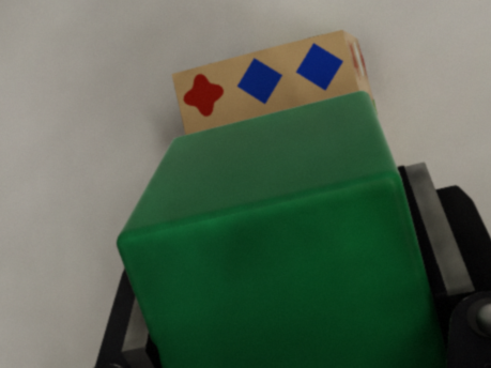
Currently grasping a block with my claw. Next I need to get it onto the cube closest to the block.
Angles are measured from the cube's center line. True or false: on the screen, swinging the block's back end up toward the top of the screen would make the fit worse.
False

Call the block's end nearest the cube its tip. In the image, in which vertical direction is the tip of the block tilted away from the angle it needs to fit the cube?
Up

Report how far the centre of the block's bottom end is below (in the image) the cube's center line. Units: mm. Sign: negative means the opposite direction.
13

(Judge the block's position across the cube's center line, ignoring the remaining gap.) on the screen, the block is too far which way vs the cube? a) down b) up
a

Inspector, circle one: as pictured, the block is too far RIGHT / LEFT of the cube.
Right

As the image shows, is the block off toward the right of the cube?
Yes

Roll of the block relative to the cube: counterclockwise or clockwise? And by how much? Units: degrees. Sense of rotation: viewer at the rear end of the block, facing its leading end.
0°

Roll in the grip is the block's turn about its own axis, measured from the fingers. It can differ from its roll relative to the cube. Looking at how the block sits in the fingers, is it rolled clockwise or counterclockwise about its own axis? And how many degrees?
0°
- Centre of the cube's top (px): [275, 140]
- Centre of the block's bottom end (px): [293, 203]
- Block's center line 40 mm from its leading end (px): [291, 301]
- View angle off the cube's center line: 13°
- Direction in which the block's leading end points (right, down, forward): [0.09, -0.23, 0.97]

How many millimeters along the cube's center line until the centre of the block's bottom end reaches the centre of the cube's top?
Unclear from nearly end-on: probably 8 to 27 mm. A side view would help.
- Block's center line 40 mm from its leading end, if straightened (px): [256, 246]
